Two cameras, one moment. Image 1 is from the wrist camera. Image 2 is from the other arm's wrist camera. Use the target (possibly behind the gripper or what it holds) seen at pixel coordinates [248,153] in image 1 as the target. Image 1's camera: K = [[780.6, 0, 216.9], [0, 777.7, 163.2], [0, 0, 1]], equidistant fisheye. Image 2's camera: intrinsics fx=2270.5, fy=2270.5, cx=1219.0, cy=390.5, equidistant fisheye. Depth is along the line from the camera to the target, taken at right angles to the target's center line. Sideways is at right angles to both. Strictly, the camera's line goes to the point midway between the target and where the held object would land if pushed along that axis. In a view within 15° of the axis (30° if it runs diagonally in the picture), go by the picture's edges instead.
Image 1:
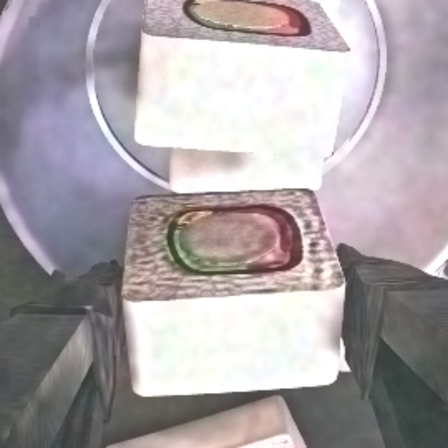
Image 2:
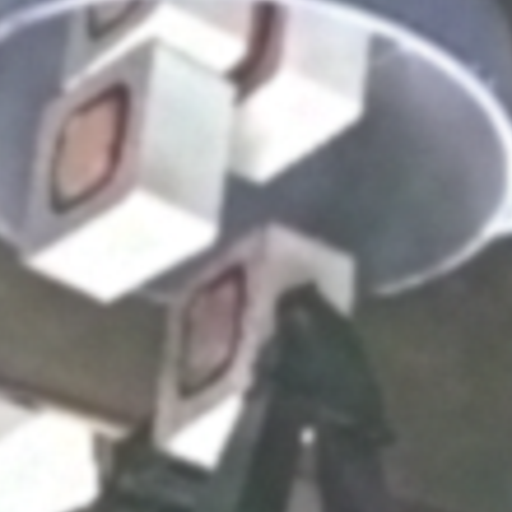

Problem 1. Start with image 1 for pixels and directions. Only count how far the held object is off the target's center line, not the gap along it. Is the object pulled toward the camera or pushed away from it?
pushed
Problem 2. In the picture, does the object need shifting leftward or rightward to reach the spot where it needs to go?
It needs shifting rightward.
